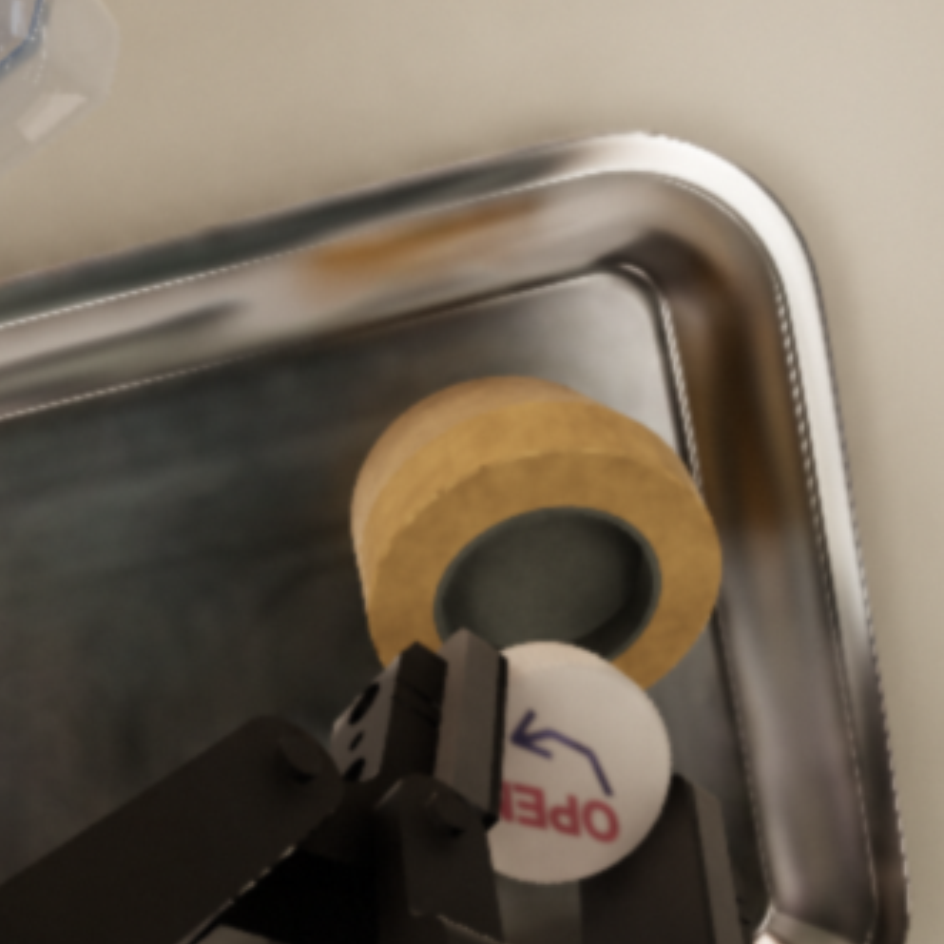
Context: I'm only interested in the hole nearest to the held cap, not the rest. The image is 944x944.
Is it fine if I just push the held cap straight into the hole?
Not yet. Tilt the held cap's back end 11° to the left and 26° away from the viewer, pivoting on its leading end. Shift the held cap 8.1 mm to the right and 3.3 mm away from the viewer. Then guide it straight in.
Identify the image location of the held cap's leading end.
(536, 752)
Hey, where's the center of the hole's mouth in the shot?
(548, 600)
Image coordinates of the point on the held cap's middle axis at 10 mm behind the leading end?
(556, 773)
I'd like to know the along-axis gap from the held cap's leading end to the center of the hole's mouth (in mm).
34.3
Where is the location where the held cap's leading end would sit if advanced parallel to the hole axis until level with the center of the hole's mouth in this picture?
(494, 600)
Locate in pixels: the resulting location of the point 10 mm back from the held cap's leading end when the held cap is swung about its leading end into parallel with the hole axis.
(550, 804)
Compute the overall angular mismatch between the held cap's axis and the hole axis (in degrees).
28
